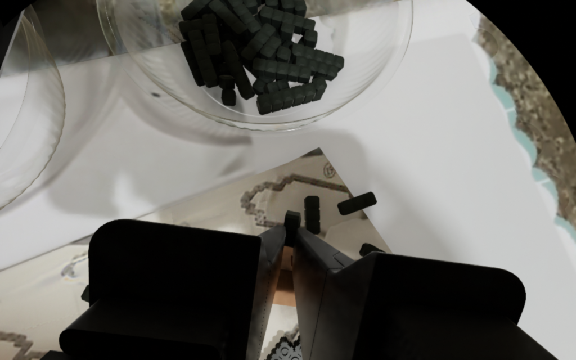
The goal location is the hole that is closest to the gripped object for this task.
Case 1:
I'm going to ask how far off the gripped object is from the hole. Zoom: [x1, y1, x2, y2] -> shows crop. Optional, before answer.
[240, 190, 340, 290]
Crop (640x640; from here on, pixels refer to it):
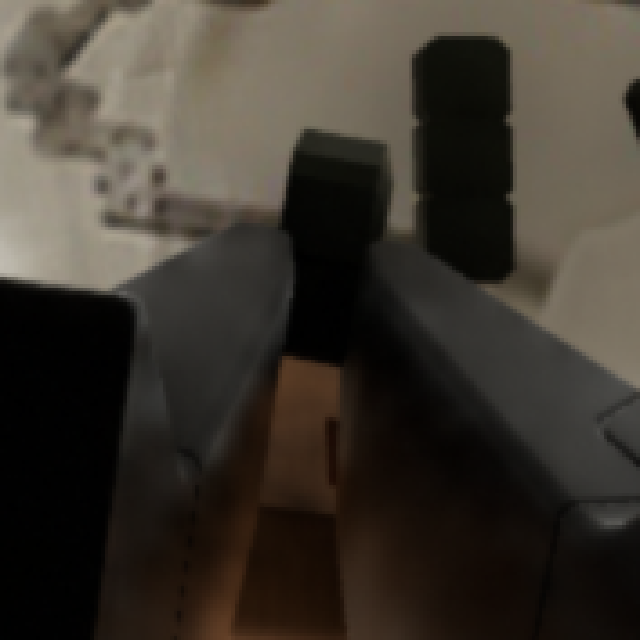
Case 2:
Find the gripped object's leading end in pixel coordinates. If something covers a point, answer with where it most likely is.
[315, 344]
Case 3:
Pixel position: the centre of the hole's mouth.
[387, 458]
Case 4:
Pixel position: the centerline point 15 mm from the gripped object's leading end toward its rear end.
[345, 158]
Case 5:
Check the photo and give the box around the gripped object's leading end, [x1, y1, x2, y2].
[260, 313, 362, 375]
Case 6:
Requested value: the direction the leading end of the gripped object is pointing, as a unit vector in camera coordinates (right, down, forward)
[-0.15, 0.97, 0.18]
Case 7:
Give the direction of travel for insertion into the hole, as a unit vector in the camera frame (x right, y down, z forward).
[-0.15, 0.97, 0.17]
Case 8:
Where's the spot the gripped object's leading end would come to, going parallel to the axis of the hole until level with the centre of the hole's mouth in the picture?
[301, 431]
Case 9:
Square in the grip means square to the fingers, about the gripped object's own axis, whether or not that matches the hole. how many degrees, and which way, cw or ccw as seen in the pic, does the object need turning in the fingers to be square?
8° ccw
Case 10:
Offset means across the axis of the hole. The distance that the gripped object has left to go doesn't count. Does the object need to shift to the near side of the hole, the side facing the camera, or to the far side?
near
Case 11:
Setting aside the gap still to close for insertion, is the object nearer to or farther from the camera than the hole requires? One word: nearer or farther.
farther
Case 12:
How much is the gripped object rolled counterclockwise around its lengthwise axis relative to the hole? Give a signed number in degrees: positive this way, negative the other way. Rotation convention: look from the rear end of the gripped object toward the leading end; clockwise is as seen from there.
-8
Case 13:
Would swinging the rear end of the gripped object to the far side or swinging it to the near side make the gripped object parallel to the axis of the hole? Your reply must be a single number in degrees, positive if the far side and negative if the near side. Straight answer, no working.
0
